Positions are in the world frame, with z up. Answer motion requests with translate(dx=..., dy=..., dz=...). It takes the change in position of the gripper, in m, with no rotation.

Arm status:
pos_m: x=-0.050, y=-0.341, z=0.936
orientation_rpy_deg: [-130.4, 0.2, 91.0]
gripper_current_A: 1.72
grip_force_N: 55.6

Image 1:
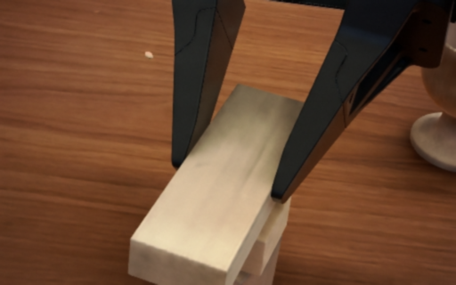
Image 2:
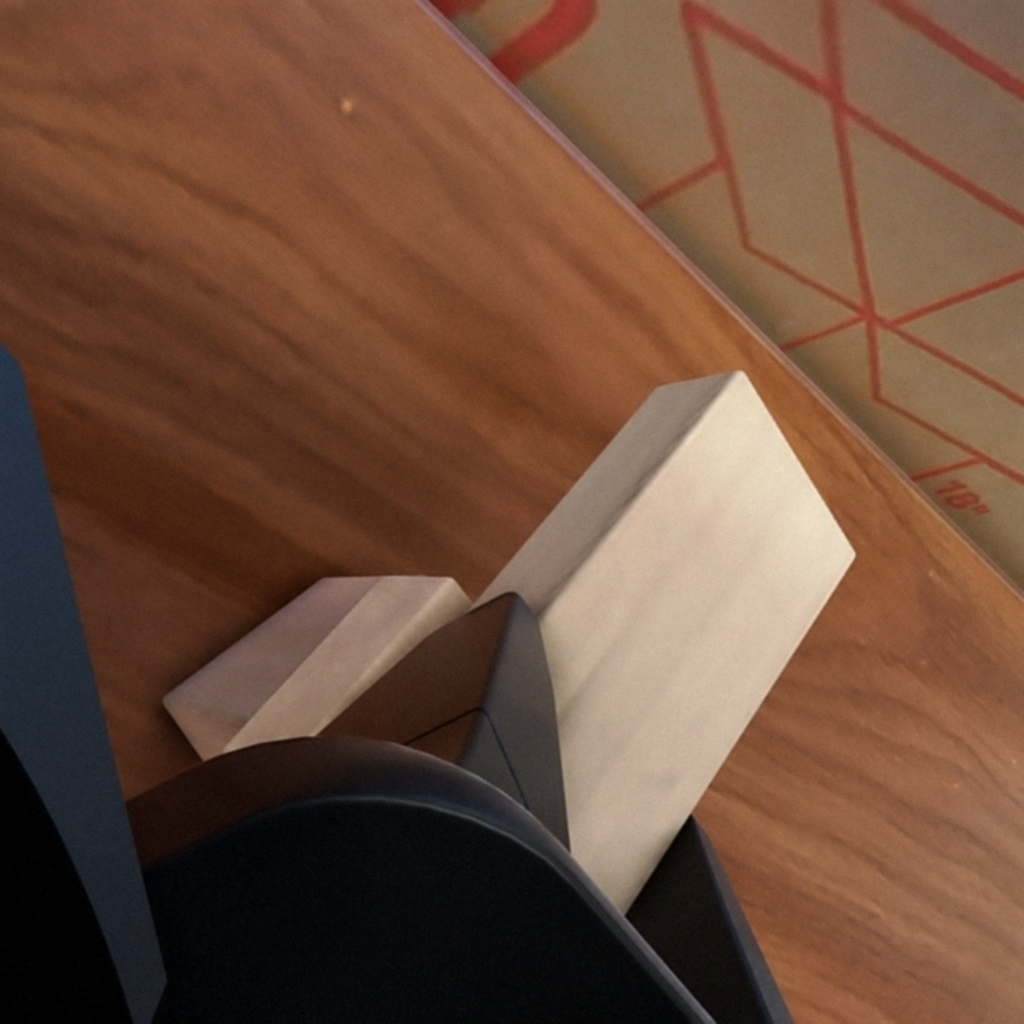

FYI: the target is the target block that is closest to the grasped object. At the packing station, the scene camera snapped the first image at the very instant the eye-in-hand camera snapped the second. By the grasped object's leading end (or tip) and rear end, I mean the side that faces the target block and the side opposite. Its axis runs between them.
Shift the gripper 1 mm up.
translate(dx=0.000, dy=0.000, dz=0.001)
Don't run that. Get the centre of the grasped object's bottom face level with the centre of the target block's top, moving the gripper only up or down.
translate(dx=0.000, dy=0.000, dz=-0.004)
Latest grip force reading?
55.6 N
